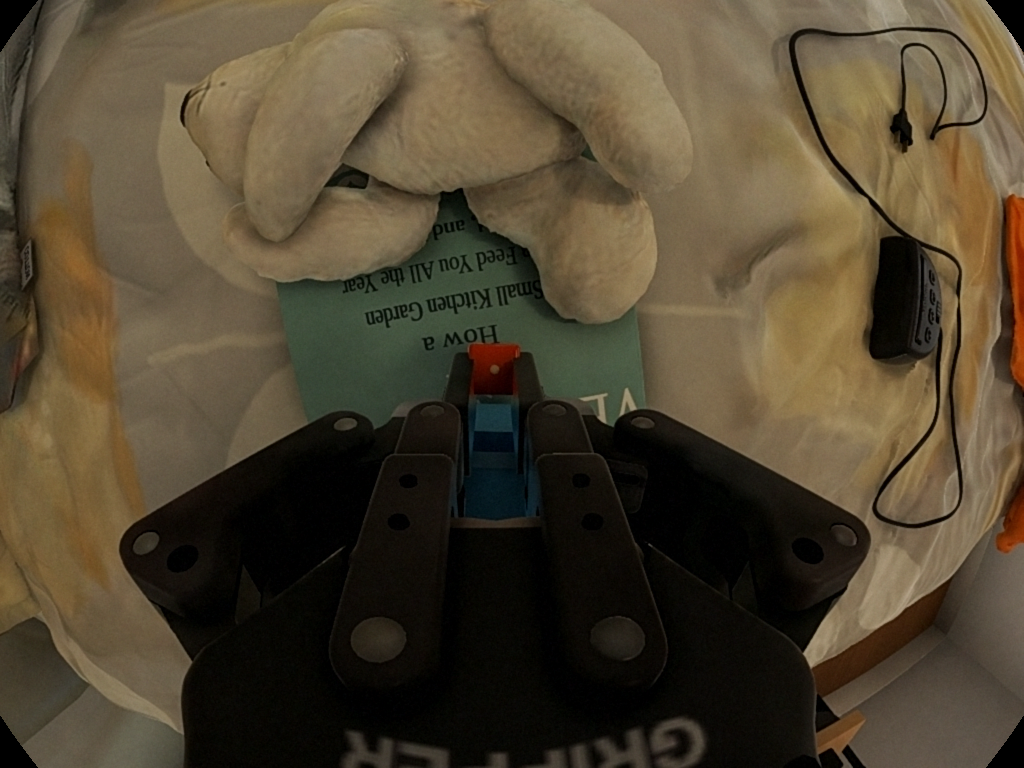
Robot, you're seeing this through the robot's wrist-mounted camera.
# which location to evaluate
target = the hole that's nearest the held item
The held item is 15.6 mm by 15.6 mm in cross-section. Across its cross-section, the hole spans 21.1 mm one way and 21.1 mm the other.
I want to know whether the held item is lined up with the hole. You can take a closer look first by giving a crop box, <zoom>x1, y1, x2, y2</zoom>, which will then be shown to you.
<zoom>440, 330, 600, 490</zoom>
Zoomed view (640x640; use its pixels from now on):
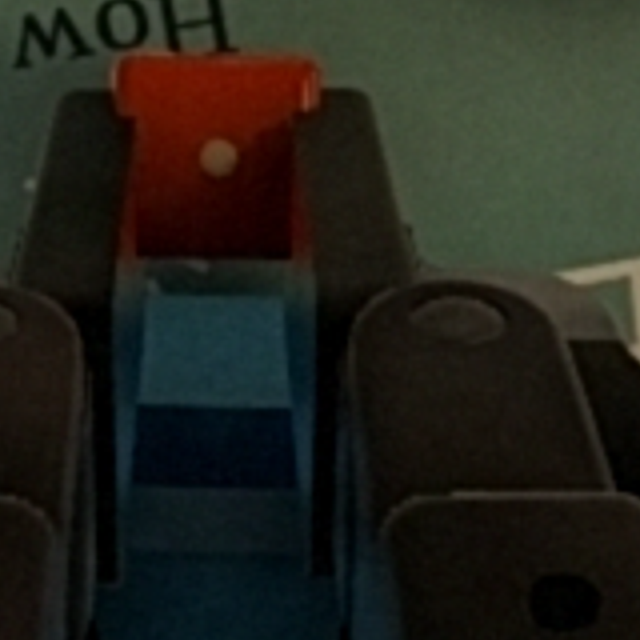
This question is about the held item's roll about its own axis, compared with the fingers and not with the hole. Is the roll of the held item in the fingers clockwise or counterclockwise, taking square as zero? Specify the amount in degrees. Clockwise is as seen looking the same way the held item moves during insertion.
5 degrees counterclockwise
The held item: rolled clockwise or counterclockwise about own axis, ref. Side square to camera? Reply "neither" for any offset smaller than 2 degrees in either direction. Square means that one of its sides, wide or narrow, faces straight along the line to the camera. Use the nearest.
Counterclockwise
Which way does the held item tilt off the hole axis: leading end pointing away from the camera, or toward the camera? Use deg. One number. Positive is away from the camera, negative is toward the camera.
-7
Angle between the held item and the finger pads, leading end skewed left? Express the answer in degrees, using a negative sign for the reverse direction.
1
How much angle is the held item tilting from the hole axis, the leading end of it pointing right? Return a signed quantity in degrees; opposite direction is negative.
0
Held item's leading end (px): [208, 253]
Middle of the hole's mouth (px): [209, 444]
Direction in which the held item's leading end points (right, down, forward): [-0.02, 1.00, 0.06]
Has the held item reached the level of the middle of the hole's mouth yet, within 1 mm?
No
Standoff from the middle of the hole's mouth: 15.7 mm
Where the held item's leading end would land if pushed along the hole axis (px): [204, 443]
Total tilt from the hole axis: 7 degrees
